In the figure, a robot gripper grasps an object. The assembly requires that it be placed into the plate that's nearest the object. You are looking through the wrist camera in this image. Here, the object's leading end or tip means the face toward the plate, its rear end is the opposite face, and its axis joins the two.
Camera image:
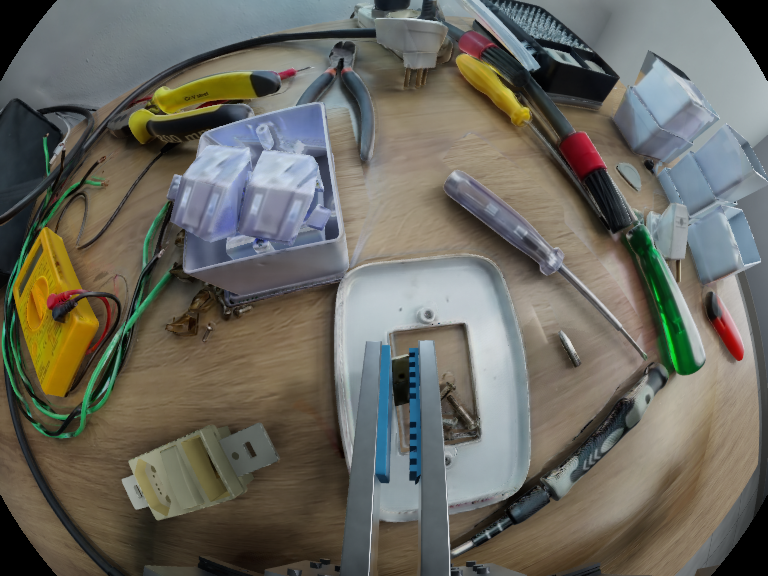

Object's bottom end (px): (400, 378)
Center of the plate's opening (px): (438, 387)
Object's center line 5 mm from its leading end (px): (401, 380)
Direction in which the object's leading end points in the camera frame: [-0.01, 0.14, 0.99]
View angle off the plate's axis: 12 degrees
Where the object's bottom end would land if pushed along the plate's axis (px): (399, 378)
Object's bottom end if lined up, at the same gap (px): (442, 388)

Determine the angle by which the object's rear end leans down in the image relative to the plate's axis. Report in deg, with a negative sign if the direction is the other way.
9

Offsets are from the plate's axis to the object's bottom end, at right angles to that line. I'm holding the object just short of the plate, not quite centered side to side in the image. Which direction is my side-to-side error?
Leftward.

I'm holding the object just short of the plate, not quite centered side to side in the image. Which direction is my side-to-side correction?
Rightward.

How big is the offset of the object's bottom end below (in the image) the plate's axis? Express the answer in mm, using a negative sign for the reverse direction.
-4.7

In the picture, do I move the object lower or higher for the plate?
Move it lower in the picture.
